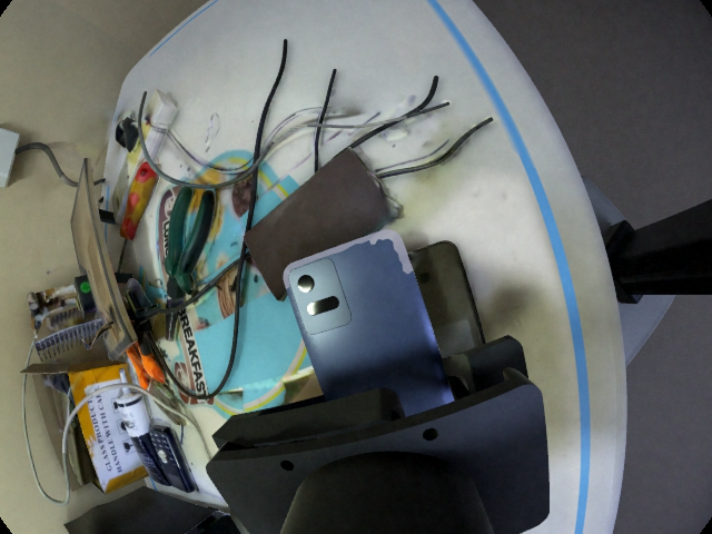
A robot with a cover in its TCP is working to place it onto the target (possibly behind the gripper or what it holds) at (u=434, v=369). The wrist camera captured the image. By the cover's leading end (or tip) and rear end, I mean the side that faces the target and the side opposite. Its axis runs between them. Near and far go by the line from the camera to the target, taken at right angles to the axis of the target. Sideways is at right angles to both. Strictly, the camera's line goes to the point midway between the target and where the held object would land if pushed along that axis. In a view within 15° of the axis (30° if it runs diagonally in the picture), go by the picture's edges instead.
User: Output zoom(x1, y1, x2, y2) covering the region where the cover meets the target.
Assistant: zoom(190, 164, 560, 534)
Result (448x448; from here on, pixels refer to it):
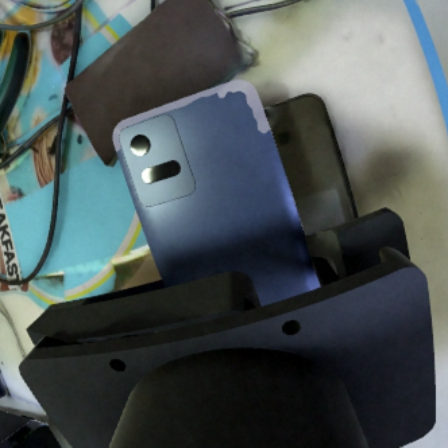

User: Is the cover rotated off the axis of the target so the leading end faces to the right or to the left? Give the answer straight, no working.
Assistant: left

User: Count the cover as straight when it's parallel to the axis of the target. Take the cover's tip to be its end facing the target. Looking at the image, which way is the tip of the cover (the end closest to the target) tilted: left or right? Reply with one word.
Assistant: left

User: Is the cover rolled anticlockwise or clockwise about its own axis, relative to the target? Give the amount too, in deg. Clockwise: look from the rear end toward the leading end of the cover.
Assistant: anticlockwise, 2°

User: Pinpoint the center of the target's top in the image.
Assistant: [296, 249]

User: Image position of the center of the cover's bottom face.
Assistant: [233, 263]

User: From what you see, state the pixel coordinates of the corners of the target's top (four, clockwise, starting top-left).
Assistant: [192, 130], [321, 86], [389, 354], [264, 379]

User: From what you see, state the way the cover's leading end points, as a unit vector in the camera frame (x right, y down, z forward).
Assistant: [0.12, 0.04, 0.99]

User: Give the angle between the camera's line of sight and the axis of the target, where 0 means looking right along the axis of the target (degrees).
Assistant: 15°

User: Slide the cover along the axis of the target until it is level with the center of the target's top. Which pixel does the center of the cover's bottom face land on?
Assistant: [249, 244]
